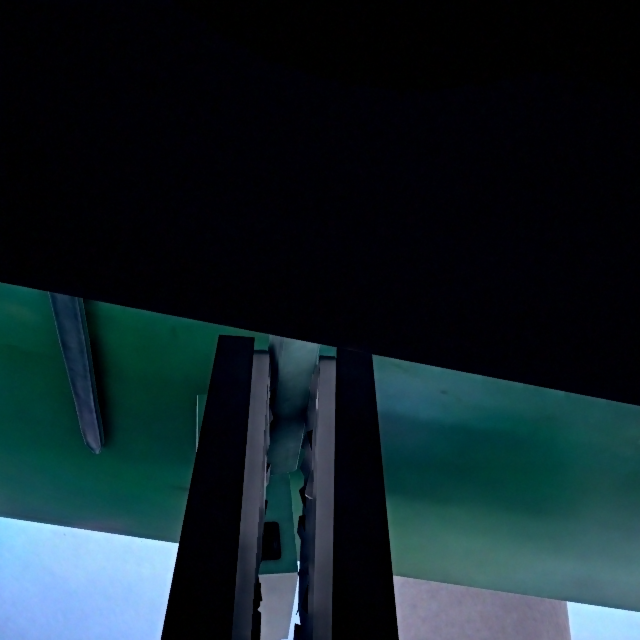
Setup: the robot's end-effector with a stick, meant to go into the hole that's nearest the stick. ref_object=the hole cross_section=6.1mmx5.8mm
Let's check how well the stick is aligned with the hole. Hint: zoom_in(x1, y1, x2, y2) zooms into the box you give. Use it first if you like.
zoom_in(80, 290, 410, 620)
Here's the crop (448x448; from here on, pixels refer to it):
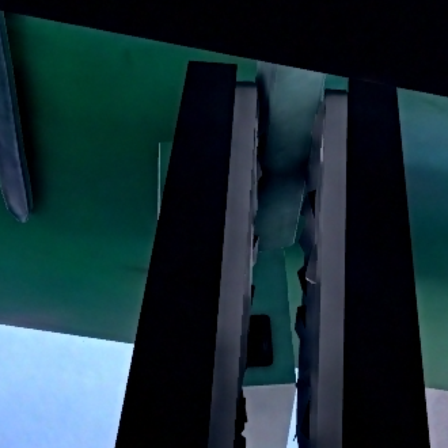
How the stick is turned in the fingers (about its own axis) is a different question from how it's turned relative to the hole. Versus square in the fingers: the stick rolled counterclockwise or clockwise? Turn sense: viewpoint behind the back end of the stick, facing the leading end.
Counterclockwise
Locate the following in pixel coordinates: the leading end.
(267, 229)
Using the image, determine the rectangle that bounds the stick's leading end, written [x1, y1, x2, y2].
[240, 205, 295, 255]
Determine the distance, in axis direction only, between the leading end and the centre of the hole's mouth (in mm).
27.7 mm
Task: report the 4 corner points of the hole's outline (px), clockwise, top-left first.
(222, 321), (265, 319), (268, 360), (224, 363)
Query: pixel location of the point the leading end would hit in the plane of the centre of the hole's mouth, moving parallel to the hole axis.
(256, 345)
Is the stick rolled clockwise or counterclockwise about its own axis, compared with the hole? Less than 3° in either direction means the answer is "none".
Counterclockwise
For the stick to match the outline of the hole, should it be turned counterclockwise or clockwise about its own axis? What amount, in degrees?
Clockwise, 9°
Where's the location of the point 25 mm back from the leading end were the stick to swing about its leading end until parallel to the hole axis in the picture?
(281, 82)
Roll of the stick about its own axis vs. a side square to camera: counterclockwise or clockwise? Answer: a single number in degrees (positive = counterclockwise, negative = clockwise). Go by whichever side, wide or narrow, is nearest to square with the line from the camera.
20
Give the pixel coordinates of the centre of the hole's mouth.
(245, 340)
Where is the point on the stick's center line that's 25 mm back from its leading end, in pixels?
(286, 98)
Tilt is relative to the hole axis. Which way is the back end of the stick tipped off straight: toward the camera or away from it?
The back end is tipped toward the camera.
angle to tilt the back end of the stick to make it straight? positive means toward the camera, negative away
-4°
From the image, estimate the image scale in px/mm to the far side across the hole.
6.9
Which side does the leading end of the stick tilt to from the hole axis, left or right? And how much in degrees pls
Left, 1°
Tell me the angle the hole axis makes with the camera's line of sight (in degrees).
27°
